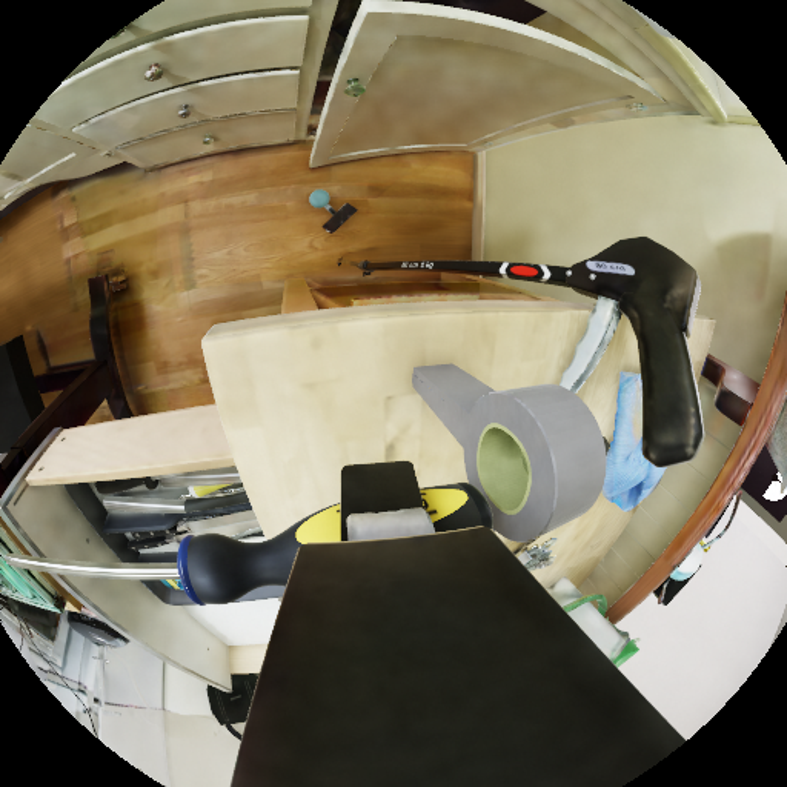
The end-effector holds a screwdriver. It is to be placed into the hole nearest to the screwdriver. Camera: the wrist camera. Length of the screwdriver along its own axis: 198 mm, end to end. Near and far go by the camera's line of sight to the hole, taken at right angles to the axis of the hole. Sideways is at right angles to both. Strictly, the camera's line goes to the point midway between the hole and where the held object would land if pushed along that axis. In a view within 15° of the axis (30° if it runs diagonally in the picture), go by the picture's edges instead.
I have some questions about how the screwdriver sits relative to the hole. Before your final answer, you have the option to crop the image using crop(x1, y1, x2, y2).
crop(170, 300, 550, 680)
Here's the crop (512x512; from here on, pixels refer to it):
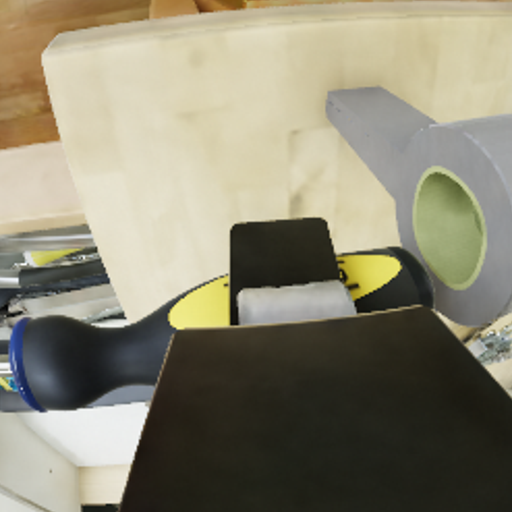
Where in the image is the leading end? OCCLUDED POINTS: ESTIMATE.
[418, 286]
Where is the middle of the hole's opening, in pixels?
[445, 228]
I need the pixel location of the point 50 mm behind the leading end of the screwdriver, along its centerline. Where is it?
[221, 340]
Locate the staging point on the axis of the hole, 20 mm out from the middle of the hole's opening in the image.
[376, 247]
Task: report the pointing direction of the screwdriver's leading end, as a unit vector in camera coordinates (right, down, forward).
[0.94, -0.13, 0.30]
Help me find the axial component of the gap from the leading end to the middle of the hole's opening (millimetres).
8.9 mm
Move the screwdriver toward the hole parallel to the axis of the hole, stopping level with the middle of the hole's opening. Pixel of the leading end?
[447, 276]
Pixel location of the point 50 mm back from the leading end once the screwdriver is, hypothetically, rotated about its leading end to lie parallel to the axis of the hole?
[220, 336]
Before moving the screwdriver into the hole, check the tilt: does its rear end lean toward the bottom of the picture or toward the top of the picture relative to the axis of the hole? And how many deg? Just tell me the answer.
down, 1°
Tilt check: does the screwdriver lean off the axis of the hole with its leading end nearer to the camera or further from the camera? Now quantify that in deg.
0°
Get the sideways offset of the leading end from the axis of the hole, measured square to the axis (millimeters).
13.5 mm
